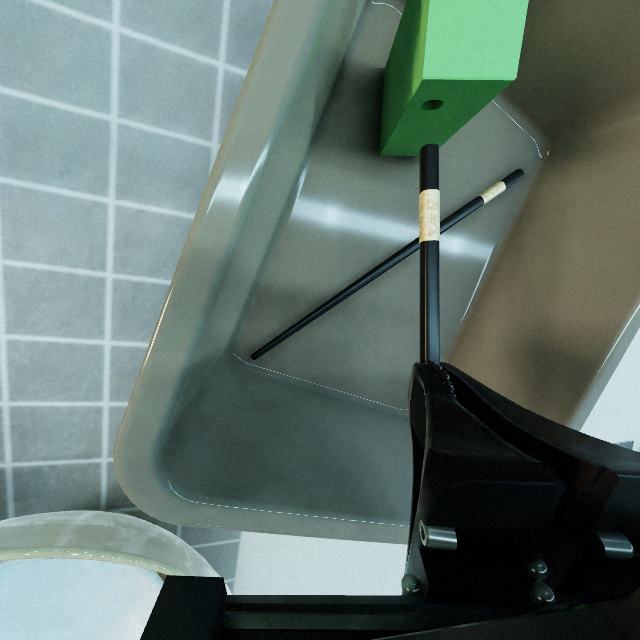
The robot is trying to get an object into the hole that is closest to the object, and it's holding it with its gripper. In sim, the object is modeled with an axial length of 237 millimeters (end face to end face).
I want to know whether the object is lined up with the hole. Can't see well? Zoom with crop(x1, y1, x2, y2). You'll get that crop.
crop(350, 40, 550, 240)
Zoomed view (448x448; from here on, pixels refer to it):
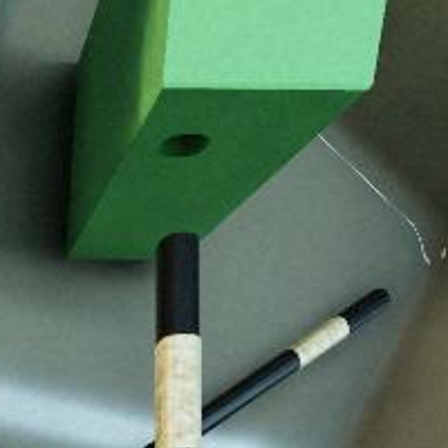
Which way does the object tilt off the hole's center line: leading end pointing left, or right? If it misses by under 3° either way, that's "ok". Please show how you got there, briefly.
Leading end at (177, 241)
20 mm back along its center line: (177, 349)
If it were straight, that would be at (165, 356)
The difference has a component of 11.0 px right
At about 5.62 px/mm, that's 11.0 / 5.62 = 2.0 mm
Its back end leans asin(2.0 / 20) = 6° that way, so its leading end points left
Final answer: Left
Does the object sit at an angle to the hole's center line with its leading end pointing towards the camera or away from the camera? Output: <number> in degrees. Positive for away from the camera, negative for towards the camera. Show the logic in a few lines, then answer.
If it were straight, the object would be seen about 73° from end-on
It's seen about 61° from end-on
Its back end leans 73 - 61 = 12° towards the camera, so its leading end points away from the camera
Final answer: 12
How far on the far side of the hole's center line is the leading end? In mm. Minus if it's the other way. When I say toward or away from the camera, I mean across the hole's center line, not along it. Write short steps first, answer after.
Leading end at (177, 241), hole at (182, 146)
Gap along the axis ≈ 17.4 mm
Pushed straight in, it lands at (188, 132)
Its miss has a component of 13.2 px towards the camera
Scale that way ≈ 2.68 px/mm
Offset = 13.2 / 2.68 = 4.9 mm
Final answer: -4.9
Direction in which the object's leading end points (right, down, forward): [0.00, -1.00, 0.00]
